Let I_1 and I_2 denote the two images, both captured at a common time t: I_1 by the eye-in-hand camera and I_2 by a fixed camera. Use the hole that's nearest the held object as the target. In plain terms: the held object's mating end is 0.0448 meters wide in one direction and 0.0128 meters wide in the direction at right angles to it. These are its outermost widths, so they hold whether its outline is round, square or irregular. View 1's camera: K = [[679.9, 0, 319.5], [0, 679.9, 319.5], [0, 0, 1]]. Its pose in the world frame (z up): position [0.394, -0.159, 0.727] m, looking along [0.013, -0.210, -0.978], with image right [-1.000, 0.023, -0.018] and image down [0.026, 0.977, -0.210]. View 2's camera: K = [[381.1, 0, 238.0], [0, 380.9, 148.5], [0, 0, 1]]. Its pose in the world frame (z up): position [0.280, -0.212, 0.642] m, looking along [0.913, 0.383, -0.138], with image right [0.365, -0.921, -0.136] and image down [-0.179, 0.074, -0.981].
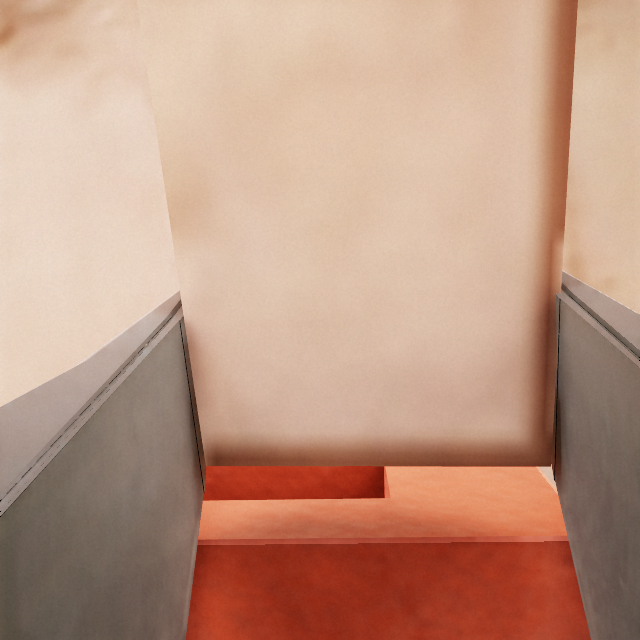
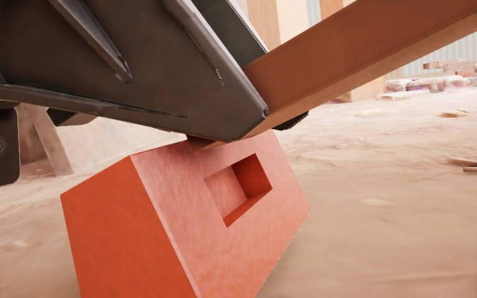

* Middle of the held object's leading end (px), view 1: (375, 454)
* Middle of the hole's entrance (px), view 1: (241, 479)
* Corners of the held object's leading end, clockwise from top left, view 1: (226, 443), (527, 436), (551, 466), (206, 473)
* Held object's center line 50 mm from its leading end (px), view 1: (360, 69)
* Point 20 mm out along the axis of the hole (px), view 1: (235, 363)
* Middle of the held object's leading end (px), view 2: (218, 125)
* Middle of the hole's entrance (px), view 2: (243, 184)
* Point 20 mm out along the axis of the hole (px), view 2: (289, 163)
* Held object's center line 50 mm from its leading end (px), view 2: (373, 45)
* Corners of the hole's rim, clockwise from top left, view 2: (203, 178), (255, 152), (272, 188), (226, 228)
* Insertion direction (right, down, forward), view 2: [-0.82, 0.41, 0.41]
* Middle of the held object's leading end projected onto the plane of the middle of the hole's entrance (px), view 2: (189, 141)
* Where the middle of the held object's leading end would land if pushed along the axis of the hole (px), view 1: (376, 536)
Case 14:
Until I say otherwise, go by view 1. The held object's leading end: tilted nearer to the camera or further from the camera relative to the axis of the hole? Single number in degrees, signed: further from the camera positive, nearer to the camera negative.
-1.2
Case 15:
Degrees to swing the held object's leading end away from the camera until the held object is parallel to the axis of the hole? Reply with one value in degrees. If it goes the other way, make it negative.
1.2
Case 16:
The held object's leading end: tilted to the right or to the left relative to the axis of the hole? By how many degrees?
Right, 1.0 degrees
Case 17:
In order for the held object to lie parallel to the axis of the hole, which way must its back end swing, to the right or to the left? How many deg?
Right, 1.0 degrees
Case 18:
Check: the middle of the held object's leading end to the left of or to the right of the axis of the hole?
Right
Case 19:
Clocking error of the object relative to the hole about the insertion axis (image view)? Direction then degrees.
CW 2.2 deg
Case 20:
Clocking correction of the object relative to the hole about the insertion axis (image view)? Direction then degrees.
CCW 2.2 deg
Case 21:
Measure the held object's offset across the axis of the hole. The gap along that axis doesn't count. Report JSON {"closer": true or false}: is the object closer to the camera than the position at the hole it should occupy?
{"closer": true}
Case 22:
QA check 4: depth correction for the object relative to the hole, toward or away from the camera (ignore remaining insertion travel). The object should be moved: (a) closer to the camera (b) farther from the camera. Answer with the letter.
b
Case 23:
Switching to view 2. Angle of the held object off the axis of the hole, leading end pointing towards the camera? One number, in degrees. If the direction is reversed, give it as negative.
1.1
